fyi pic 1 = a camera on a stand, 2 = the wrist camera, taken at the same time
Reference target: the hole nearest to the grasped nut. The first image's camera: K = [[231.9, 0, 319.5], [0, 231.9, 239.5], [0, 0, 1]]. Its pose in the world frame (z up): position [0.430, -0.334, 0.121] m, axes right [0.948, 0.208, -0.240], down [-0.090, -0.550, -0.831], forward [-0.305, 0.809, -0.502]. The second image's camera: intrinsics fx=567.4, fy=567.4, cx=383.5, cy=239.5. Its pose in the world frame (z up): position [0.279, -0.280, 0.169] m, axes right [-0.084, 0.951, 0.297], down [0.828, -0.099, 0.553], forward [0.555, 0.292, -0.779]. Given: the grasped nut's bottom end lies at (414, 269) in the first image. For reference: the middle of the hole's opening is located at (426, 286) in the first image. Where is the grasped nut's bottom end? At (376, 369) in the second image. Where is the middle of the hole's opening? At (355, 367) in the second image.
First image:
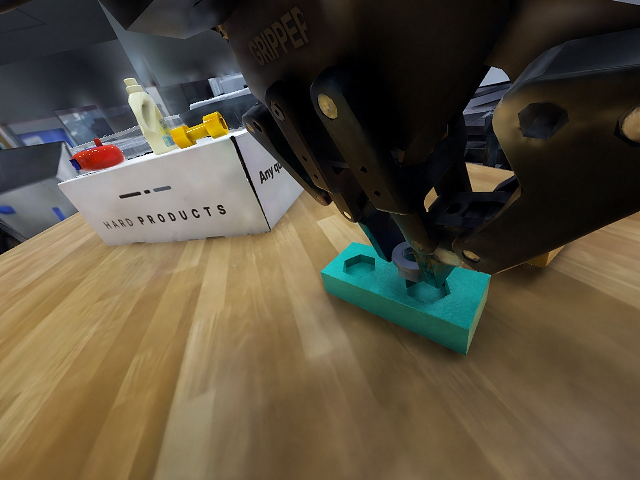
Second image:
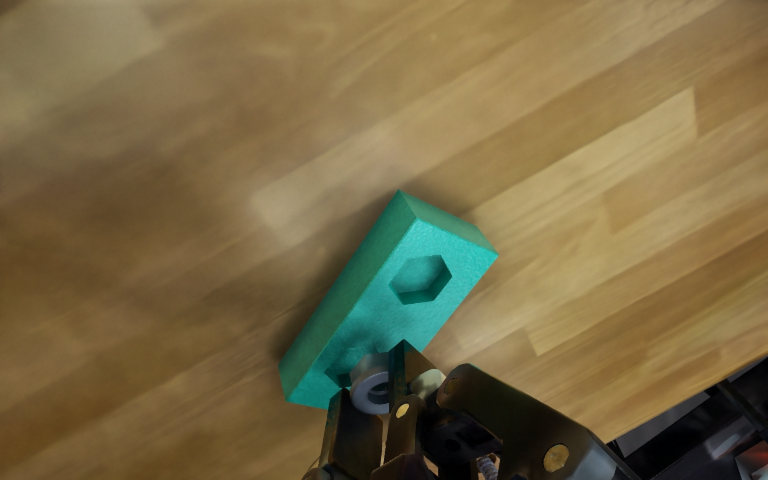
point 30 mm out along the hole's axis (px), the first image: (426, 242)
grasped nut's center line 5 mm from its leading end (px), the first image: (414, 263)
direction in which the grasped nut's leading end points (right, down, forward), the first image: [0.23, 0.79, 0.57]
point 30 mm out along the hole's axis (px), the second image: (377, 429)
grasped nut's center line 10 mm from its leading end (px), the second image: (382, 389)
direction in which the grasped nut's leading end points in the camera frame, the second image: [-0.22, -0.58, 0.79]
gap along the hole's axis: 7.8 mm
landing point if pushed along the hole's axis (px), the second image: (371, 354)
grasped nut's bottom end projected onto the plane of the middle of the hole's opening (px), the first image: (415, 279)
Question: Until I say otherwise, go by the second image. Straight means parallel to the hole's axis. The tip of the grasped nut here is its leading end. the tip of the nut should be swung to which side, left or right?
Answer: left
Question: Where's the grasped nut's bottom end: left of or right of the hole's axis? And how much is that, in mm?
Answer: 7.3 mm right
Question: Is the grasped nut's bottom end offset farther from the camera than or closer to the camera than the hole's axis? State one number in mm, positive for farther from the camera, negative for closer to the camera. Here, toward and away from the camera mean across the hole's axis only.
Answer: -3.4
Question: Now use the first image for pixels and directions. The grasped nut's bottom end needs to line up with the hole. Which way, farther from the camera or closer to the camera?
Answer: closer
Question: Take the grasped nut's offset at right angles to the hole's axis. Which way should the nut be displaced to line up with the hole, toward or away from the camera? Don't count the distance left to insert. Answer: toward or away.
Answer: toward
